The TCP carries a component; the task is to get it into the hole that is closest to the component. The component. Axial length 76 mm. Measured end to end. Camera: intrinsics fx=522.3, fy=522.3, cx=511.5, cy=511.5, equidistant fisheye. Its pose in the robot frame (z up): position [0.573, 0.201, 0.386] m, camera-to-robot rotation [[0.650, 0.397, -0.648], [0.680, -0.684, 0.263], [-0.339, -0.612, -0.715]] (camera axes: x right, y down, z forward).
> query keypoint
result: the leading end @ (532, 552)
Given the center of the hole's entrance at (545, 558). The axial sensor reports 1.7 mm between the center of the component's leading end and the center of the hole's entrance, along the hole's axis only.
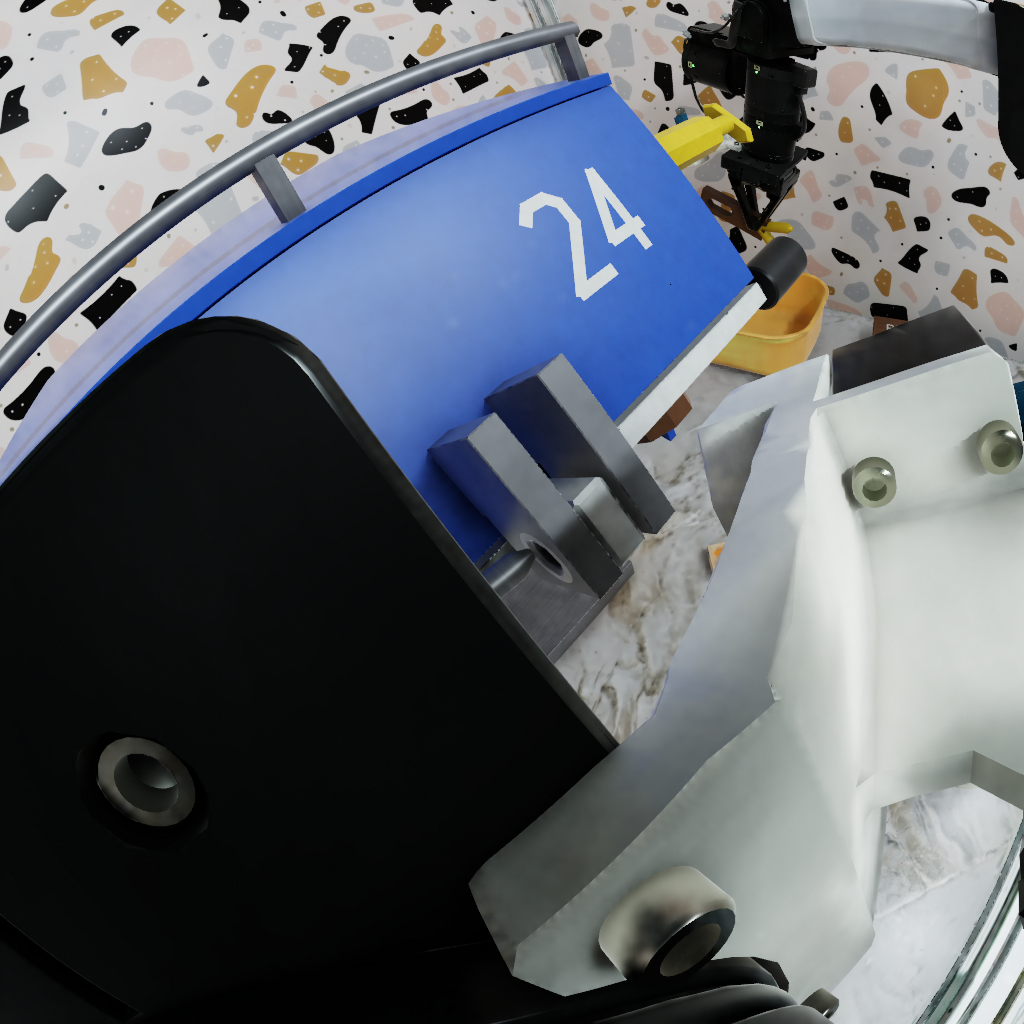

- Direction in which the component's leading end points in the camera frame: [0.77, -0.62, 0.17]
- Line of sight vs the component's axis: 81.4°
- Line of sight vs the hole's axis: 75.8°
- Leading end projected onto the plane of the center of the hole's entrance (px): (537, 547)
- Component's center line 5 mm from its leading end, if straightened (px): (517, 568)

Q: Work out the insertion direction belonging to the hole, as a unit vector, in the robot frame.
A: [0.00, 1.00, 0.00]

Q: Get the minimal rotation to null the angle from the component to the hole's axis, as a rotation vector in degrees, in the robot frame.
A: [0, 0, 8]

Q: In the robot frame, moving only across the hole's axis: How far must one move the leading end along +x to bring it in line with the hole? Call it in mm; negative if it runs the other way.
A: 1.2

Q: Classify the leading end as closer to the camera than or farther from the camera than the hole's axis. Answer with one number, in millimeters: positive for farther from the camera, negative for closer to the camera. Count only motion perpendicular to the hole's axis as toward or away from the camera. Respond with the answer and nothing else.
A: -2.1

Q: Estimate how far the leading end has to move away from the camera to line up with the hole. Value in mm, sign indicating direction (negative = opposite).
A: 2.1

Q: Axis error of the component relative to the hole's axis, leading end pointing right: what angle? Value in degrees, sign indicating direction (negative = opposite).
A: 6.7

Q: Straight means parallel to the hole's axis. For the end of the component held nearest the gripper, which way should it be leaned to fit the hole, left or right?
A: right

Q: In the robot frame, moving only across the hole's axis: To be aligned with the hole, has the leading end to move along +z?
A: No

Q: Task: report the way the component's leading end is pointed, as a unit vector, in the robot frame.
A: [0.14, 0.99, 0.00]

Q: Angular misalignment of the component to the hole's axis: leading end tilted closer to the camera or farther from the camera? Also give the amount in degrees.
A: 4.9° closer

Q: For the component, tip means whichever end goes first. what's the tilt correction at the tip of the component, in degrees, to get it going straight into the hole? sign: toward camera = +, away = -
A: -4.9°

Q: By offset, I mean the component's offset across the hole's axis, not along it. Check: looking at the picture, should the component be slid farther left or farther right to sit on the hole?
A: Farther right

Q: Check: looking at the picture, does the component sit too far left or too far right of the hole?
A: Too far left
